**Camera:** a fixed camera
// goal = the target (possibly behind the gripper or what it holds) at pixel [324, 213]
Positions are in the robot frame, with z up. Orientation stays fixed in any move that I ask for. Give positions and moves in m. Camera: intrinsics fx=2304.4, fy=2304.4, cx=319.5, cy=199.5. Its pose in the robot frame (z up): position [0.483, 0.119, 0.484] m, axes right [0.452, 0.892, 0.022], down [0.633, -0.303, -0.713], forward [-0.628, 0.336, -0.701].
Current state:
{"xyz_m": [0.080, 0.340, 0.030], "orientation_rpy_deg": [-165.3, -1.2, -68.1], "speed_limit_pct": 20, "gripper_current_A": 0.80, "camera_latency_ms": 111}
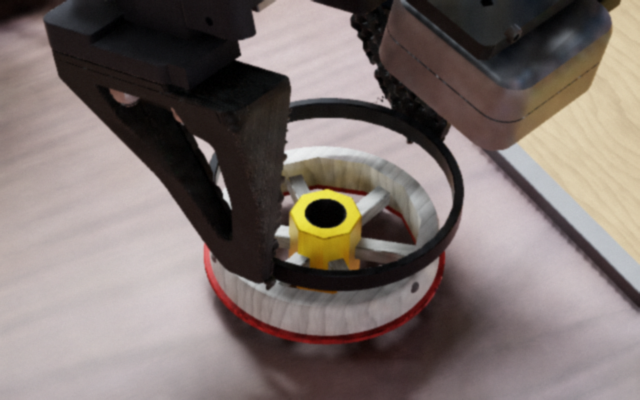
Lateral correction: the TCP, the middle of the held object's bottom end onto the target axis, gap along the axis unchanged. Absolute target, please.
[0.078, 0.338, 0.030]
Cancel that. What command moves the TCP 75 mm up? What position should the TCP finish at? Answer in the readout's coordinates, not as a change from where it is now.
[0.080, 0.340, 0.105]
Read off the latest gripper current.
0.80 A
